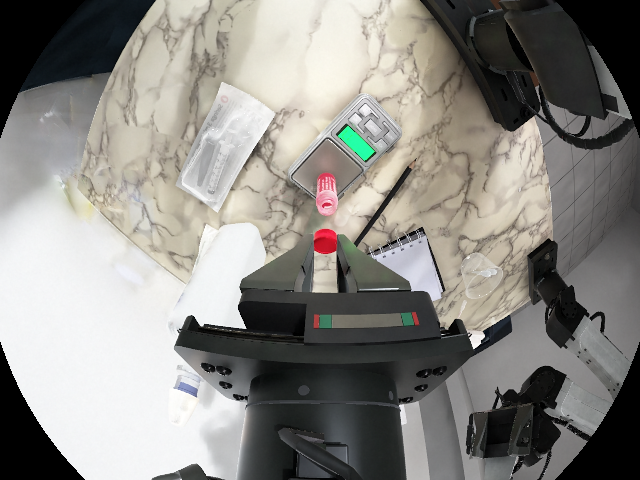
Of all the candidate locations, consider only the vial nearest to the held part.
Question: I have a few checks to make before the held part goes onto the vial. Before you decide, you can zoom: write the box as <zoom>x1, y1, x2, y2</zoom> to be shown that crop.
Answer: <zoom>280, 170, 380, 270</zoom>
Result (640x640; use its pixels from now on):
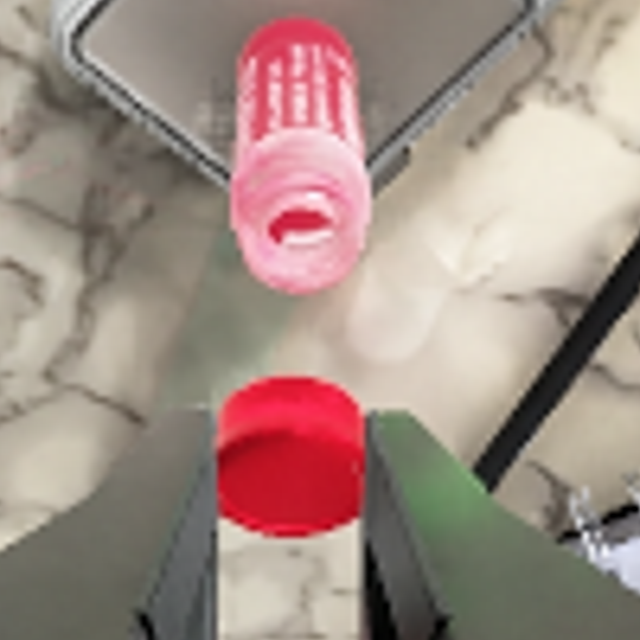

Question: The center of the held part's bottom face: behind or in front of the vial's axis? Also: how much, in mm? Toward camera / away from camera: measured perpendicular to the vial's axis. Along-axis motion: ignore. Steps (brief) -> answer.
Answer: Leading end at (290,423), vial at (301,242)
Gap along the axis ≈ 35.3 mm
Pushed straight on, it lands at (289,265)
Its miss has a component of 23.2 px away from the viewer
Scale that way ≈ 6.86 px/mm
Offset = 23.2 / 6.86 = 3.4 mm
So: Behind, 3.4 mm

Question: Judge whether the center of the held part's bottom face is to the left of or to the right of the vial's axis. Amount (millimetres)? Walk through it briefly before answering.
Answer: Leading end at (290,423), vial at (301,242)
Gap along the axis ≈ 35.3 mm
Pushed straight on, it lands at (289,265)
Its miss has a component of 13.0 px to the left
Scale that way ≈ 7.83 px/mm
Offset = 13.0 / 7.83 = 1.7 mm
So: Left, 1.7 mm

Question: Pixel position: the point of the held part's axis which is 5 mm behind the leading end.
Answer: (290,459)

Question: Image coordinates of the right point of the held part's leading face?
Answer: (364,423)

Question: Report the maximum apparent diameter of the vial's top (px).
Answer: 123 px

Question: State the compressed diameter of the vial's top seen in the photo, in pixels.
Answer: 108 px

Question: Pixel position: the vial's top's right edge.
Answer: (363,241)

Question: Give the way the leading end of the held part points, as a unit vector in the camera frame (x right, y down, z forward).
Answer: [0.01, -0.76, 0.65]

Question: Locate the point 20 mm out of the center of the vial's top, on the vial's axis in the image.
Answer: (303,323)
